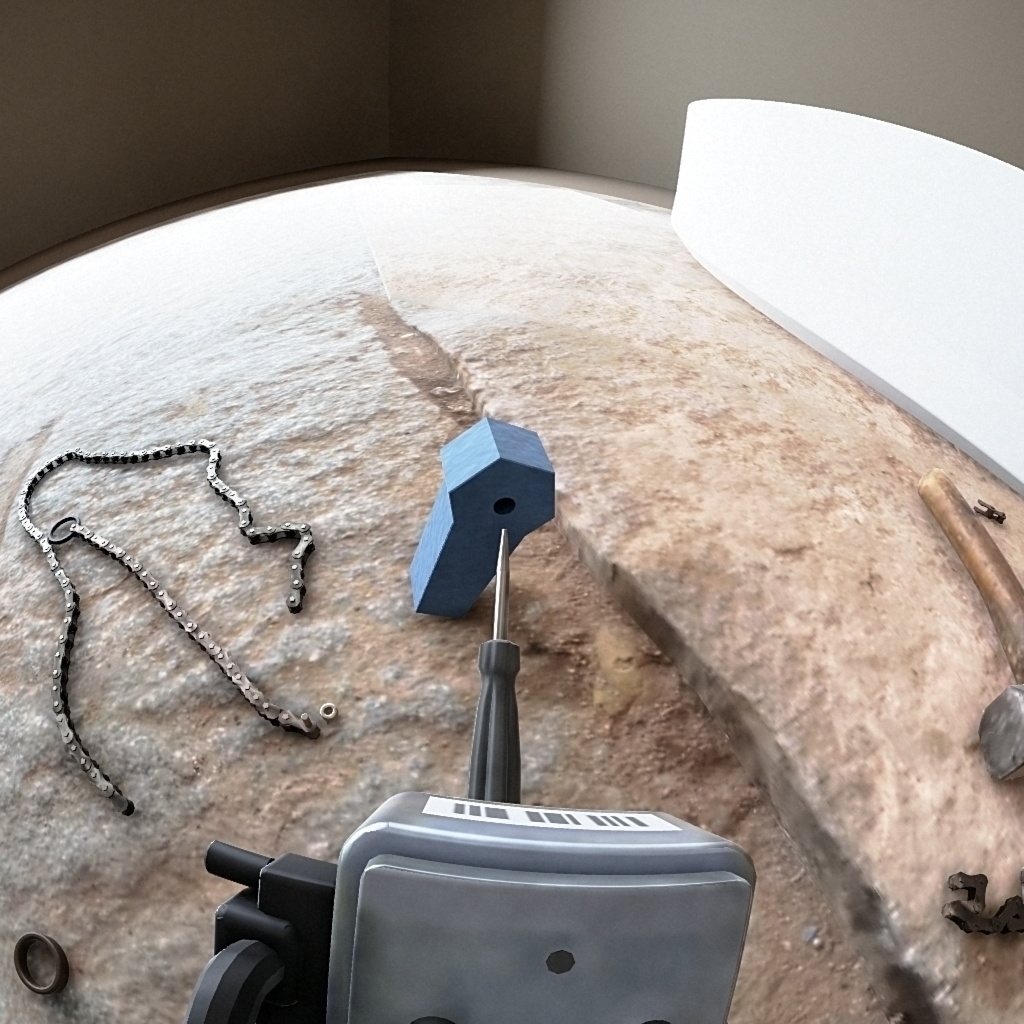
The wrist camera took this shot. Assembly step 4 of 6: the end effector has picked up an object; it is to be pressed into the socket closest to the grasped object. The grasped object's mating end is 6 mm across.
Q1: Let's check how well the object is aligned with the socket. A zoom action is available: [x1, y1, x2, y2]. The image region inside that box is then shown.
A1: [430, 480, 550, 600]
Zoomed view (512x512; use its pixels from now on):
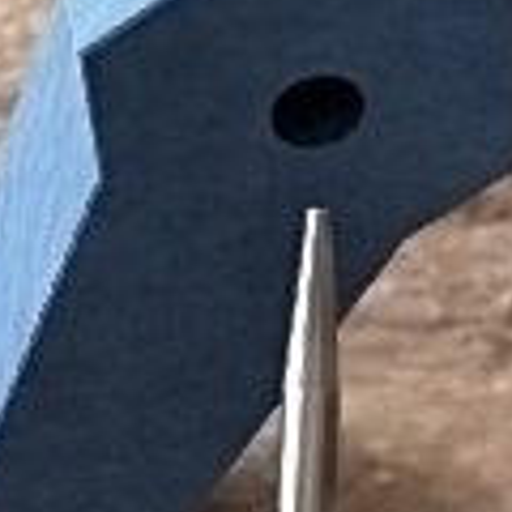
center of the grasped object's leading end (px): (318, 213)
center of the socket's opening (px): (317, 112)
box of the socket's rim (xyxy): [270, 76, 364, 147]
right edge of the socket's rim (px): (364, 97)
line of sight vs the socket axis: 44°

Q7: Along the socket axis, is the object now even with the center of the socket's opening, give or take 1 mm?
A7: no
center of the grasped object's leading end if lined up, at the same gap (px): (345, 199)
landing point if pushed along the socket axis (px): (292, 126)

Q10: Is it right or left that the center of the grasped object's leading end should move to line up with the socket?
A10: right

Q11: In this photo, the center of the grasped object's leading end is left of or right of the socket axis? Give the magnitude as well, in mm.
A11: left, 3.0 mm

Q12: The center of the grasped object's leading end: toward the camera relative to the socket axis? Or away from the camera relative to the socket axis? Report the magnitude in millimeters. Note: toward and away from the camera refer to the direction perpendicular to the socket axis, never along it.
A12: away, 0.8 mm

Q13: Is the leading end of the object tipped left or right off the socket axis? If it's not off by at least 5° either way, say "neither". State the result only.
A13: right

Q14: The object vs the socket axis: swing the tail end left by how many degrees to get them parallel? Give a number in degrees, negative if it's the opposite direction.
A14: -17

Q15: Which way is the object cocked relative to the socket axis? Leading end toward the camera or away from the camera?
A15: toward

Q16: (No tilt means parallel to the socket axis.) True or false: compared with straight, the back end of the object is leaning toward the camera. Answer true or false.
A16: false
